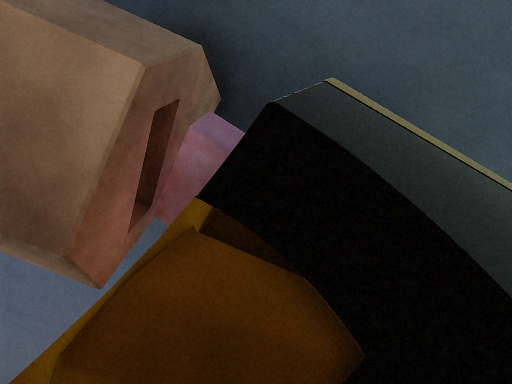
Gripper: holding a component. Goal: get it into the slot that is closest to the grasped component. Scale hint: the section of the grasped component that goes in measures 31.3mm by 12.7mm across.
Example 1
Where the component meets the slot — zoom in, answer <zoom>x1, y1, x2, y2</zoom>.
<zoom>50, 0, 320, 270</zoom>
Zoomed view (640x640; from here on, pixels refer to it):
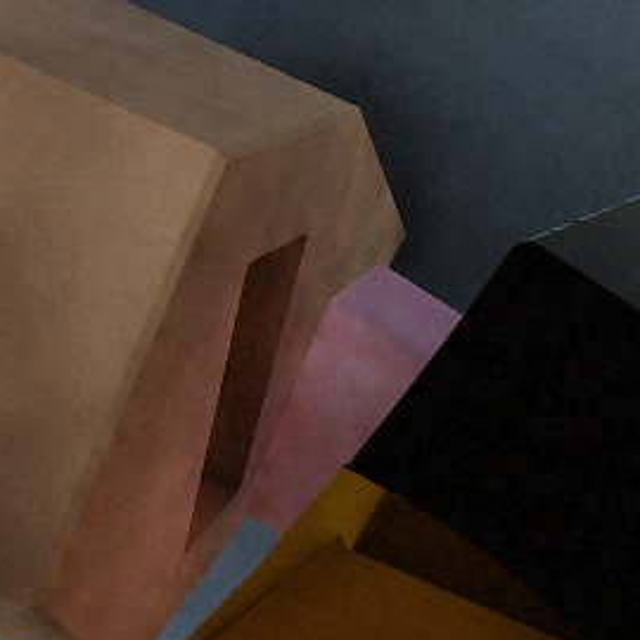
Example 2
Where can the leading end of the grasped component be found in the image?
x=303, y=393
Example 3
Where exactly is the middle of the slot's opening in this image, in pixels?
x=243, y=399
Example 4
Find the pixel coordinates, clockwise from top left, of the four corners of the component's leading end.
x=322, y=297, x=382, y=252, x=290, y=459, x=233, y=518
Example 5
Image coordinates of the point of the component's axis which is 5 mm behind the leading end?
x=344, y=419
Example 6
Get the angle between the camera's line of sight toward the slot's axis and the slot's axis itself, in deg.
76°
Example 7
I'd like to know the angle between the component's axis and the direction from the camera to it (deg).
78°
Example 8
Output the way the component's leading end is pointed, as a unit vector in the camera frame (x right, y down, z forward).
[-0.84, -0.54, -0.04]
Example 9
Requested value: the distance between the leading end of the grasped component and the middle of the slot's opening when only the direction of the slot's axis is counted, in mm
4 mm
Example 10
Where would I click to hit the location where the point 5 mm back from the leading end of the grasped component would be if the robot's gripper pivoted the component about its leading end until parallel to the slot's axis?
x=348, y=412
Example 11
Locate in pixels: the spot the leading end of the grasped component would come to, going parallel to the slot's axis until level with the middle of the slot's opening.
x=268, y=378
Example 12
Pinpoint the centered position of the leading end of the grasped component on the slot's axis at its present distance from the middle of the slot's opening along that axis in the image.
x=281, y=415
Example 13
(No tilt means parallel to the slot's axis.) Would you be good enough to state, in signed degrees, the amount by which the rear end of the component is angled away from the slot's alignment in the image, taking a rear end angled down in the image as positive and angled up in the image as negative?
+10°
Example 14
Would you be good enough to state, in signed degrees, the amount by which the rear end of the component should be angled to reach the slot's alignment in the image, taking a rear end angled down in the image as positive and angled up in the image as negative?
-10°
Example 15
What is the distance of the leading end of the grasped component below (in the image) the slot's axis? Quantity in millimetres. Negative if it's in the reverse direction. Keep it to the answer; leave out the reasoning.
-3
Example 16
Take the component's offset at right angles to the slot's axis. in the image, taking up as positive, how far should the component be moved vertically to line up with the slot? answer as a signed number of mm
-3 mm
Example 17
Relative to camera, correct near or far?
Near
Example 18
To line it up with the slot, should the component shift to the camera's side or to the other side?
the camera's side
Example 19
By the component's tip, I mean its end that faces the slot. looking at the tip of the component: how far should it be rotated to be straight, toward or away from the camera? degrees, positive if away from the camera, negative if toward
-2°
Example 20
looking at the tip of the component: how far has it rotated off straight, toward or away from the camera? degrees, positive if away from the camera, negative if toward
+2°
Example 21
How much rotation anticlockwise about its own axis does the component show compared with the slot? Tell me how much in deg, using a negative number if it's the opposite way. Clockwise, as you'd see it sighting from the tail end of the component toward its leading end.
+7
